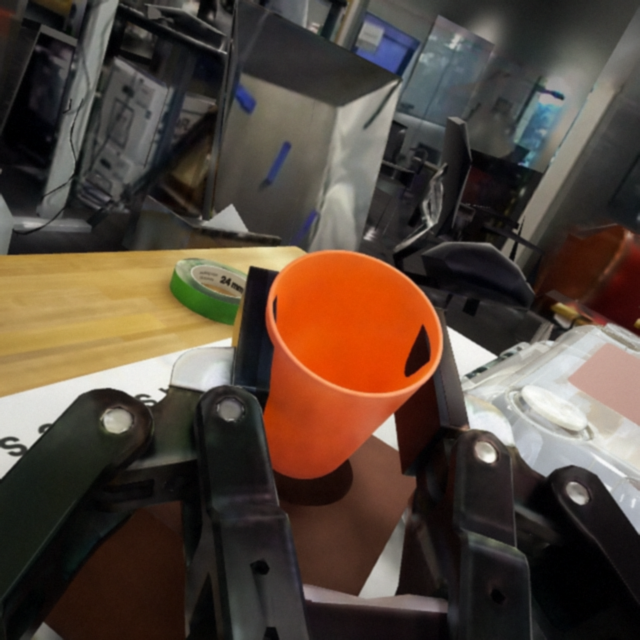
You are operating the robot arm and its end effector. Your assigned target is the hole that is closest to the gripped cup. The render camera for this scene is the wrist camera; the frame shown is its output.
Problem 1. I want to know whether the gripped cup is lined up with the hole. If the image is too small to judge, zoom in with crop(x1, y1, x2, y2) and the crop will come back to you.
crop(120, 240, 480, 600)
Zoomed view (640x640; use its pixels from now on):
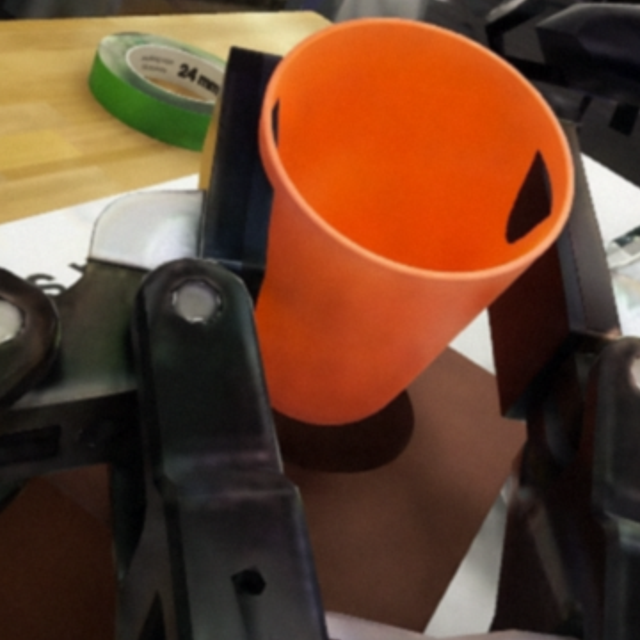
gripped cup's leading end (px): (320, 338)
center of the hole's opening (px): (297, 377)
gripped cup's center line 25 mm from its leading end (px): (363, 254)
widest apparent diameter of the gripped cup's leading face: 187 px
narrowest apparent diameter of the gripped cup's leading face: 165 px
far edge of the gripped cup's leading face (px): (355, 268)
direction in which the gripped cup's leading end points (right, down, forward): [-0.27, 0.61, 0.74]
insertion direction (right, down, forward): [-0.39, 0.84, 0.37]
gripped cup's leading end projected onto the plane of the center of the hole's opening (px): (299, 381)
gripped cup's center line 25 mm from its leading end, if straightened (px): (383, 210)
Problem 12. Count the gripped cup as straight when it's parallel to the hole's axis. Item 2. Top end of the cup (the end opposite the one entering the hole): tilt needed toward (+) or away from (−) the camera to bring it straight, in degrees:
-26°
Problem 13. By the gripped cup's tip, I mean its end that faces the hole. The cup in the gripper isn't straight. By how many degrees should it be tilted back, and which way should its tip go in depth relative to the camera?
26°, tip toward the camera
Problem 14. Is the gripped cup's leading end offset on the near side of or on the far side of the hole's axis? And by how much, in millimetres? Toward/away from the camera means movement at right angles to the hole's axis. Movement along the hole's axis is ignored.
0.7 mm to the near side
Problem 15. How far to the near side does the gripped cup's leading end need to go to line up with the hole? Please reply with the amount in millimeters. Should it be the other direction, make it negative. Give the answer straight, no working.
-0.7
